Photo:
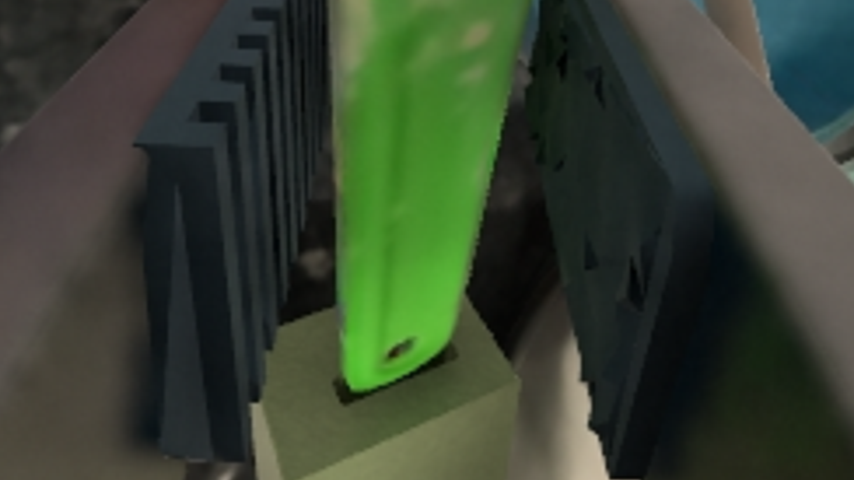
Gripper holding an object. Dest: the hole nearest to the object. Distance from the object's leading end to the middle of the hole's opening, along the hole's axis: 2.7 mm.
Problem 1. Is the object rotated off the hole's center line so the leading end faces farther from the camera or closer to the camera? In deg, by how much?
14° farther
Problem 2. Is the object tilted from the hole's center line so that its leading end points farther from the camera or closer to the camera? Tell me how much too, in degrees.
14° farther
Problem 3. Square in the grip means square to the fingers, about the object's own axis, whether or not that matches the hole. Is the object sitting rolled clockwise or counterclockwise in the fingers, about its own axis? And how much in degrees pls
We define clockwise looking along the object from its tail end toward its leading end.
29° counterclockwise
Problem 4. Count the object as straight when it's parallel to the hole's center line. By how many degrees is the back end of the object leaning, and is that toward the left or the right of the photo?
2°, toward the right.
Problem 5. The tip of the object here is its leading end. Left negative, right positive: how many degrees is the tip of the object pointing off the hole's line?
-2°
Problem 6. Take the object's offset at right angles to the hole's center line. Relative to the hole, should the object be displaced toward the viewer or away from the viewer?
Away from the viewer
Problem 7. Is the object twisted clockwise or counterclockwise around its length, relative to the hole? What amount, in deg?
2° counterclockwise
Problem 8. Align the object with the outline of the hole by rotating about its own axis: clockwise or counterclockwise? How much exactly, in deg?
2° clockwise
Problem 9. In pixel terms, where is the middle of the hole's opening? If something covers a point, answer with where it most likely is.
(397, 368)
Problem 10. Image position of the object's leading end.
(398, 368)
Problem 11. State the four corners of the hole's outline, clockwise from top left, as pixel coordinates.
(330, 380), (447, 333), (460, 357), (341, 407)
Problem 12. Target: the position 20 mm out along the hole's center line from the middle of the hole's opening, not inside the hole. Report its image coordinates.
(400, 286)
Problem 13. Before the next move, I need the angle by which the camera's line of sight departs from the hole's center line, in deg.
36
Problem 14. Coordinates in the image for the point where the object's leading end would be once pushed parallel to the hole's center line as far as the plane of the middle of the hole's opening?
(397, 379)
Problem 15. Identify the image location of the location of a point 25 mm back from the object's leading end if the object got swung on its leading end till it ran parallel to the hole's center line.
(402, 261)
